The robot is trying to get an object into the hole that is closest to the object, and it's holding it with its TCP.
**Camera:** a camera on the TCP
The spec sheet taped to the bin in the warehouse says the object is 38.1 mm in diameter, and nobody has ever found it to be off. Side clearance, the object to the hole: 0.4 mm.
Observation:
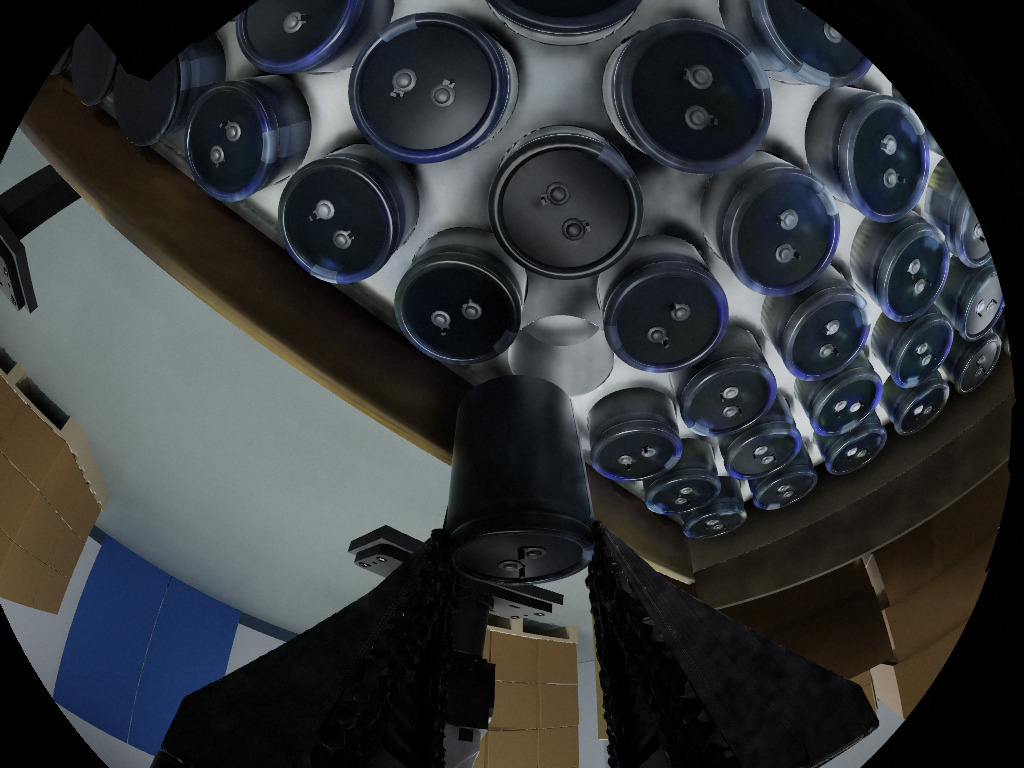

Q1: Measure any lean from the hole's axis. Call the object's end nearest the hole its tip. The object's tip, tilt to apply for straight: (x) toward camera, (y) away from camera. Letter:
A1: x

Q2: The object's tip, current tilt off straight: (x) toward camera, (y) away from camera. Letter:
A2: y

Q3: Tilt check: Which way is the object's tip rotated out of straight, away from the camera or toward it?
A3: The tip is rotated 2° away from the camera.

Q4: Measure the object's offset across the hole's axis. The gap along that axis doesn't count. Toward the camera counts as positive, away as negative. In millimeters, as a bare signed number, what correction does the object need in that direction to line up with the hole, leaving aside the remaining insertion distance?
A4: 2.4

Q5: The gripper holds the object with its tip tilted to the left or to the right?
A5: The tip is tilted to the left.

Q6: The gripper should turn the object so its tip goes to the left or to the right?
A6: So the tip goes to the right.

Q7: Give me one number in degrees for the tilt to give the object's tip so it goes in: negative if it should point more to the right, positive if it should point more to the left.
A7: -7°

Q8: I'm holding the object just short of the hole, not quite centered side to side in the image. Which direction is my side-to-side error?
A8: Leftward.

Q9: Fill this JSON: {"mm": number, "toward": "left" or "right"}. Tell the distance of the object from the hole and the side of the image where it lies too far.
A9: {"mm": 14.3, "toward": "left"}
